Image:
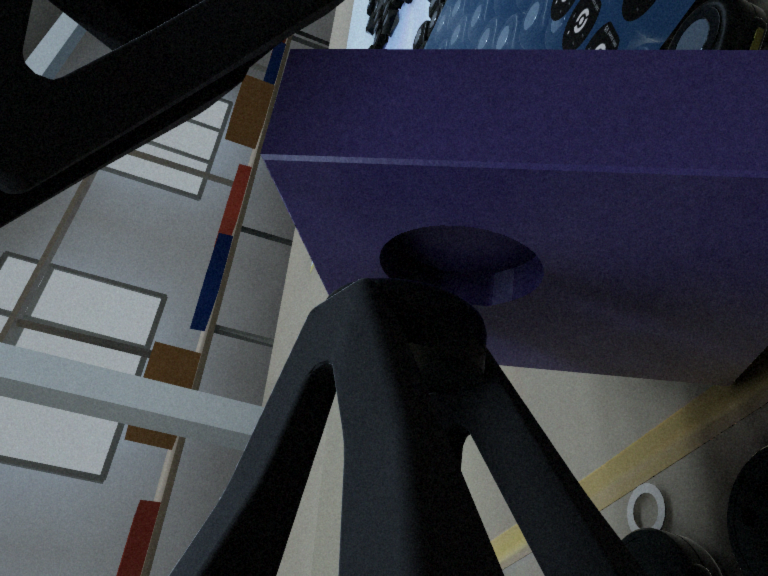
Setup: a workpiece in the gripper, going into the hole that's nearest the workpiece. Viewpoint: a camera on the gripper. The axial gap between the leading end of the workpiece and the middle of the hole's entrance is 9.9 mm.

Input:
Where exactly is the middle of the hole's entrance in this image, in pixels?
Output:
x=460, y=270

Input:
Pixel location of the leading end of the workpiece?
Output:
x=406, y=303

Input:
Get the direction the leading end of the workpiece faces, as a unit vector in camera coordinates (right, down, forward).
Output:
[0.16, -0.89, 0.42]

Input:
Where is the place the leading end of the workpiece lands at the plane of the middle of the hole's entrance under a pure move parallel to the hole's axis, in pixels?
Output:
x=413, y=255

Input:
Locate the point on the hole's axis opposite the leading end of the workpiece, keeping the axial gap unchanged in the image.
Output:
x=454, y=317

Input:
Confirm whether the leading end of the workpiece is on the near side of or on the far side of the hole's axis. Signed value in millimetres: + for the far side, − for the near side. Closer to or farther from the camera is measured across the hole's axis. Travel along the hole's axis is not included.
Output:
-3.2

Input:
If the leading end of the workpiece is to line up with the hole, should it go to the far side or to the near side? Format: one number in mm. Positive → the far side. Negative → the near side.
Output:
3.2
